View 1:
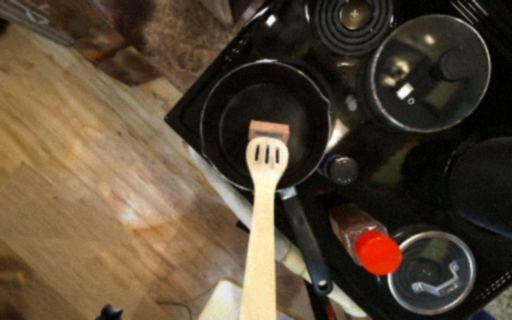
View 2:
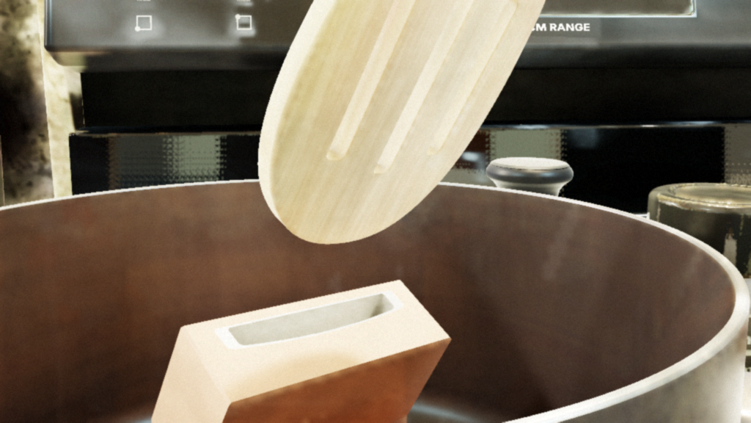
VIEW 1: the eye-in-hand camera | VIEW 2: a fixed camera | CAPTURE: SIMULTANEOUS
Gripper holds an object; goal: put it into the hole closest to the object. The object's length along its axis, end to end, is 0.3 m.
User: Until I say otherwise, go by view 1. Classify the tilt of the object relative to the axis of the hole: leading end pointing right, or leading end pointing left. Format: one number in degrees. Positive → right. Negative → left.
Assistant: 0

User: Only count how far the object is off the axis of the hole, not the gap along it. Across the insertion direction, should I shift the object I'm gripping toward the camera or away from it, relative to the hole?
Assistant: I should shift it away from the camera.

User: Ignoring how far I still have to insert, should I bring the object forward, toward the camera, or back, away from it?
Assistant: I should bring it back.

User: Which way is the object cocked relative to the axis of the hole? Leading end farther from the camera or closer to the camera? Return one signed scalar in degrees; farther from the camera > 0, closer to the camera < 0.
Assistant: 0
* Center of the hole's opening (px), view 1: (268, 134)
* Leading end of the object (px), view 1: (268, 138)
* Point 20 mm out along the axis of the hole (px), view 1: (268, 140)
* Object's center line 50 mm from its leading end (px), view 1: (267, 156)
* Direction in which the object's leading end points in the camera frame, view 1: [0.08, -0.58, 0.81]
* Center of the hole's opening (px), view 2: (319, 319)
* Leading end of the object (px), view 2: (338, 237)
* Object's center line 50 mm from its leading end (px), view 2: (423, 43)
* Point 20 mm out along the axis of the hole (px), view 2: (347, 257)
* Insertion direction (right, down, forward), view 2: [-0.36, 0.78, 0.52]
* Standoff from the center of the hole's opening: 22.0 mm
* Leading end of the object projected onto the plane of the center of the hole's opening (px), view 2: (308, 306)
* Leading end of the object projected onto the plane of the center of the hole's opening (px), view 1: (269, 132)

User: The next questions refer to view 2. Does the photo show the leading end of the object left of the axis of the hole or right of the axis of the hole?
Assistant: Left

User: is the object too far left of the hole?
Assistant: yes

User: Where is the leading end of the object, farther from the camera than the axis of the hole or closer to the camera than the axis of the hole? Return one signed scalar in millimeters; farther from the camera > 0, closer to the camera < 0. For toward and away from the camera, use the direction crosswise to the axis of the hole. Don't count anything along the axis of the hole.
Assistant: 2.8

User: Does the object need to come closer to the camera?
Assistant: Yes.
